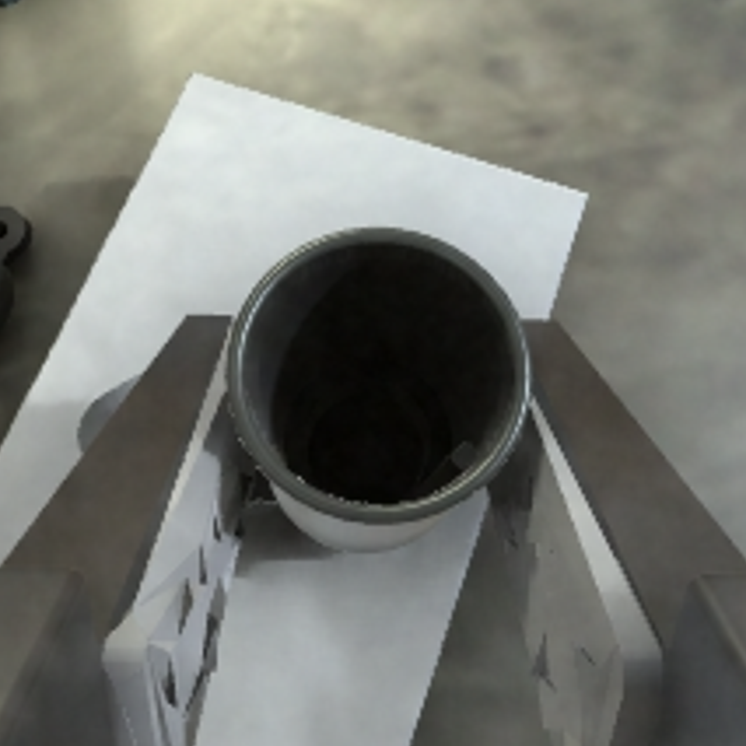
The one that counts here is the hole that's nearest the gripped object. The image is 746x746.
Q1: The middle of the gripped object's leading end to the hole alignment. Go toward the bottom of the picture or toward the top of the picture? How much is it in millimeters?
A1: up, 5.9 mm
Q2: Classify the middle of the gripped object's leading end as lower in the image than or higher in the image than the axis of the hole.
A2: lower
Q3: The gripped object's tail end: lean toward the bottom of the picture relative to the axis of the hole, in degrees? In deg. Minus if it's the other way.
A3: 0
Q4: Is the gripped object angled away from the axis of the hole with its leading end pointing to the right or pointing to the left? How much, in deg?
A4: left, 4°
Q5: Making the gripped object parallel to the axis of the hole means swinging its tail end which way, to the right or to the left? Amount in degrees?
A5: left, 4°
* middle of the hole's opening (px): x=242, y=417
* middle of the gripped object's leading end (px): x=364, y=456
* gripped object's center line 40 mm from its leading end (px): x=377, y=381
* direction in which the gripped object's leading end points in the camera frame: [-0.03, 0.29, 0.96]
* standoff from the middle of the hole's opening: 3.8 mm
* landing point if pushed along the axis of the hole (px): x=366, y=460
